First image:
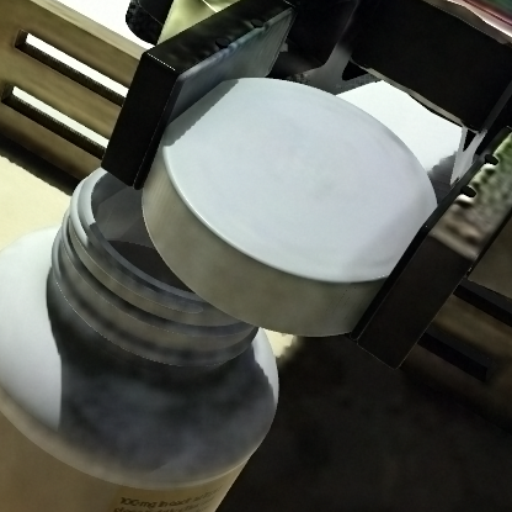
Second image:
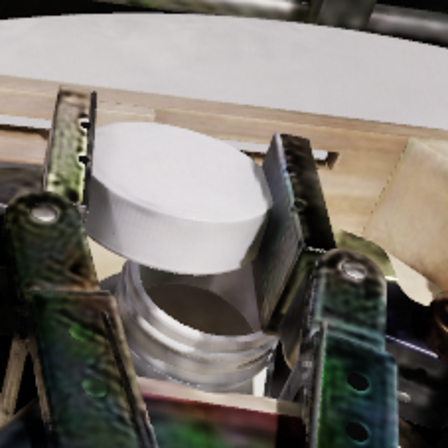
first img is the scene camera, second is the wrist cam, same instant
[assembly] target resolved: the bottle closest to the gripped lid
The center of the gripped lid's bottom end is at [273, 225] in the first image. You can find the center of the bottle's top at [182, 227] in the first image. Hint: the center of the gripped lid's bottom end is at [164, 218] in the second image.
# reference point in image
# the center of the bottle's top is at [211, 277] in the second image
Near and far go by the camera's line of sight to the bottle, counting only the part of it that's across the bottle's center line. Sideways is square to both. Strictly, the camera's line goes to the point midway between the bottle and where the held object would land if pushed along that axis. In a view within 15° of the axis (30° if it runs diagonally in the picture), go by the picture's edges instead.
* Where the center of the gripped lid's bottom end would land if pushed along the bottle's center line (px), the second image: [150, 259]
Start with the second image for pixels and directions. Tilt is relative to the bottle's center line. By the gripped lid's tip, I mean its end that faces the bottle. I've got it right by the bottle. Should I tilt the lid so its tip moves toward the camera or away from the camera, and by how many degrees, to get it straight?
Tip away from the camera, 11°
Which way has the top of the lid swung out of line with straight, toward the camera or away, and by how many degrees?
Away from the camera, 11°
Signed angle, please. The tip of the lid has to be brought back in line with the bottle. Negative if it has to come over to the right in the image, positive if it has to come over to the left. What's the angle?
3°
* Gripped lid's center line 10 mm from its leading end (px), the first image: [297, 178]
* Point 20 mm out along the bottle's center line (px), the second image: [239, 205]
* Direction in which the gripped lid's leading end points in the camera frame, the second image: [-0.24, 0.83, 0.50]
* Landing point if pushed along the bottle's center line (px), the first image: [242, 280]
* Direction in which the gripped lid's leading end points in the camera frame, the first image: [-0.17, 0.69, 0.70]
